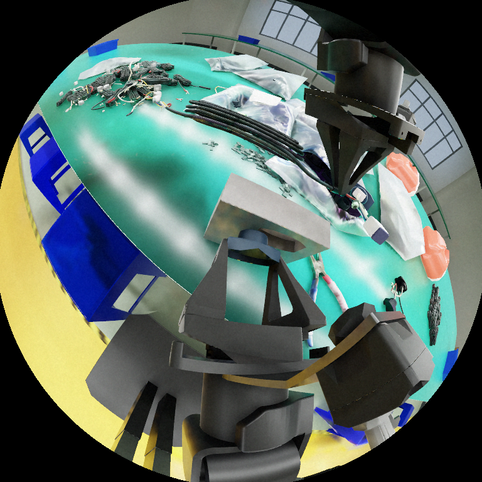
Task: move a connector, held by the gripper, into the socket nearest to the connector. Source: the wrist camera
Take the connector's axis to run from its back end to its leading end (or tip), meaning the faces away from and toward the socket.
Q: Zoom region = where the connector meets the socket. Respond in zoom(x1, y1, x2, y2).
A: zoom(140, 130, 330, 320)
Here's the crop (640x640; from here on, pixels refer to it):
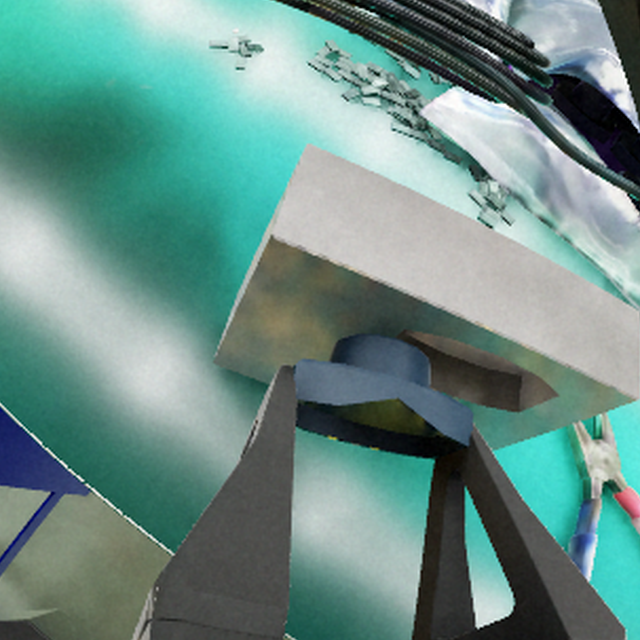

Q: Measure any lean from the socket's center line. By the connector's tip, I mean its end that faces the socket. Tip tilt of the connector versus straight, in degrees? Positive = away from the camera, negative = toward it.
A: -1.6°

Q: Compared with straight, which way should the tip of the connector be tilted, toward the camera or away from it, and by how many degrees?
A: Away from the camera, 1.6°

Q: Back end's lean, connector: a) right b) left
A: a

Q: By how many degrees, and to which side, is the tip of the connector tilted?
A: 4.0° to the left

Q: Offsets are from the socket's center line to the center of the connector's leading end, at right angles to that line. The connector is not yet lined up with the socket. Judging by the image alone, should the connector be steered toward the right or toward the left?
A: Toward the right

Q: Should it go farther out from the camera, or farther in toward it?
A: Farther out from the camera, 13.7 mm.

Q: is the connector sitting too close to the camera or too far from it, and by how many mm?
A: too close to the camera, 13.7 mm

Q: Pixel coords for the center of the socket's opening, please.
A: [468, 375]

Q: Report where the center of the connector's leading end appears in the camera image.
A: [382, 352]

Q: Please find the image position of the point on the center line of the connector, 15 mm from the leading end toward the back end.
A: [375, 402]

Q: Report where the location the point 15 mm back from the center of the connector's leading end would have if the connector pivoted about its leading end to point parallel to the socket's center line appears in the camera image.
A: [371, 401]

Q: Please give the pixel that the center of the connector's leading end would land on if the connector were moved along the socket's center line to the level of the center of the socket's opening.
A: [385, 338]
